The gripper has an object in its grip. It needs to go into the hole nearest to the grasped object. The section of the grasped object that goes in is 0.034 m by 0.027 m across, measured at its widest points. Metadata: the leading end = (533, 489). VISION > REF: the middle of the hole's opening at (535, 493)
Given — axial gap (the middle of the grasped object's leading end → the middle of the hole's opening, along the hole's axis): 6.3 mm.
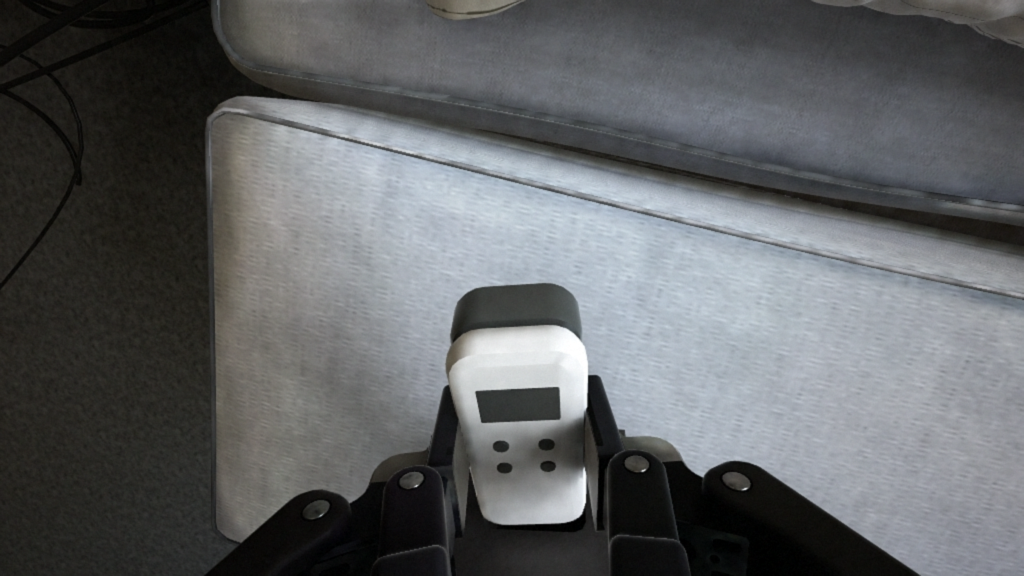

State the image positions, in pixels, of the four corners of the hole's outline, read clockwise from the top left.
(492, 459), (584, 461), (586, 532), (481, 528)
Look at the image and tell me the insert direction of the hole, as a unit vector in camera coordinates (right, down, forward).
[0.09, 0.85, 0.51]
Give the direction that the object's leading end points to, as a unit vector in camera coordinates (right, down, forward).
[0.09, 0.79, 0.60]
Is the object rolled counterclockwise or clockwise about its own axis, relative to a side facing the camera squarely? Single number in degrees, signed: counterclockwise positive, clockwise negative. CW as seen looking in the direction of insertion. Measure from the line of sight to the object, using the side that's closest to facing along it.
-5
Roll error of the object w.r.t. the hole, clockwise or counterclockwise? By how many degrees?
counterclockwise, 4°
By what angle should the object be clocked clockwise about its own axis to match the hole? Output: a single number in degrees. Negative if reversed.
4
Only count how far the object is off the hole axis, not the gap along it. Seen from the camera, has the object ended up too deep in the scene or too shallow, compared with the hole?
Too shallow
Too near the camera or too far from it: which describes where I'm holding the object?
Too near the camera.
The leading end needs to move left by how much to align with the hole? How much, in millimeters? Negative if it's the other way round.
-1
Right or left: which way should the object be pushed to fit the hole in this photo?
It should be pushed to the right.
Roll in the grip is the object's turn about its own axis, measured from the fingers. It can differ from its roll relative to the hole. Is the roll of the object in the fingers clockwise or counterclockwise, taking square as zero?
clockwise
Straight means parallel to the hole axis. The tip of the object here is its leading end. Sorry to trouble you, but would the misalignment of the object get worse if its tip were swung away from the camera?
Yes
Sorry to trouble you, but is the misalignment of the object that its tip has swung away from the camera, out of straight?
Yes
